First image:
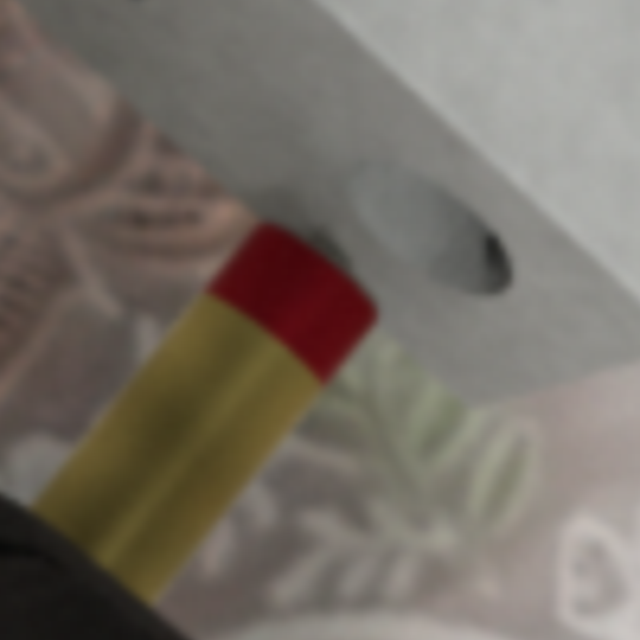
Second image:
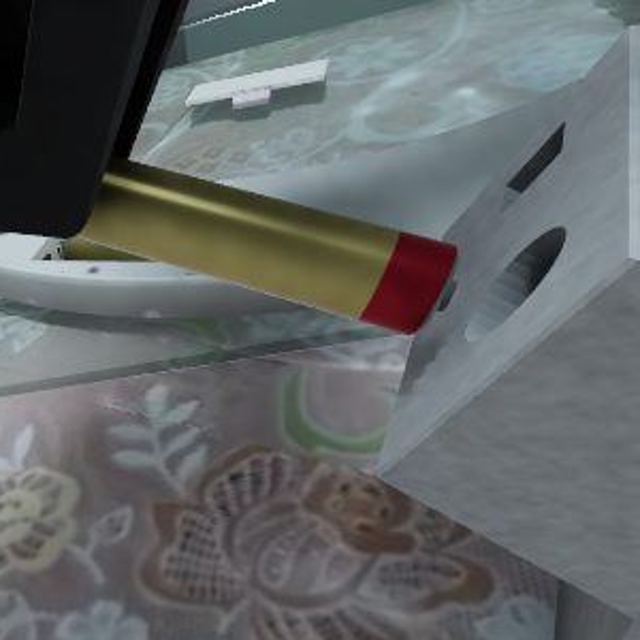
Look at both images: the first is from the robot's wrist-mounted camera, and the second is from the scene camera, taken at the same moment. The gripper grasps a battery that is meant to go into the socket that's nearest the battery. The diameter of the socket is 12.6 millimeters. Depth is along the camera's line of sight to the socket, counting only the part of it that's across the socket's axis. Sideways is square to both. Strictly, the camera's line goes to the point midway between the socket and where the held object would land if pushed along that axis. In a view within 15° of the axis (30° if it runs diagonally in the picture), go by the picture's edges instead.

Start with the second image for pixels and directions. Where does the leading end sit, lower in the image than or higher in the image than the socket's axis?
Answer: Lower
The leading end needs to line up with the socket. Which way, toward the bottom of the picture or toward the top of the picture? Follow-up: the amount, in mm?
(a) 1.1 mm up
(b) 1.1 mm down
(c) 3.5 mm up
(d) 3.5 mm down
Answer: c
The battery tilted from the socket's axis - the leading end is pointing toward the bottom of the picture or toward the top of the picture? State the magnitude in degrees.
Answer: 11° up
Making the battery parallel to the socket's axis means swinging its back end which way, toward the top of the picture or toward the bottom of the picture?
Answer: Up
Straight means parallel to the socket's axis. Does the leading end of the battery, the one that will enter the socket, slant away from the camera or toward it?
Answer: toward
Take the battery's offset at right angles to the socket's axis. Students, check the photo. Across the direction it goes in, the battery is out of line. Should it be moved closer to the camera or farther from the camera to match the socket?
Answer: Closer
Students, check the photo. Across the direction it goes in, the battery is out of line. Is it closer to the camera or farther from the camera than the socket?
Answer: Farther
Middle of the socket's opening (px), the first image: [427, 228]
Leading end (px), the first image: [334, 249]
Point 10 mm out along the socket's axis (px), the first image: [339, 345]
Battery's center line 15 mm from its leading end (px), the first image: [192, 429]
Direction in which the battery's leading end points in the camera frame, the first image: [0.62, -0.78, 0.11]
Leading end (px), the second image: [449, 296]
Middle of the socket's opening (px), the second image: [512, 285]
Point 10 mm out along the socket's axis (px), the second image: [422, 240]
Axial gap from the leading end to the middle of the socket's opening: 3.1 mm
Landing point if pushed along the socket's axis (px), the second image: [475, 309]
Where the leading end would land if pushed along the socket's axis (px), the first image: [360, 215]
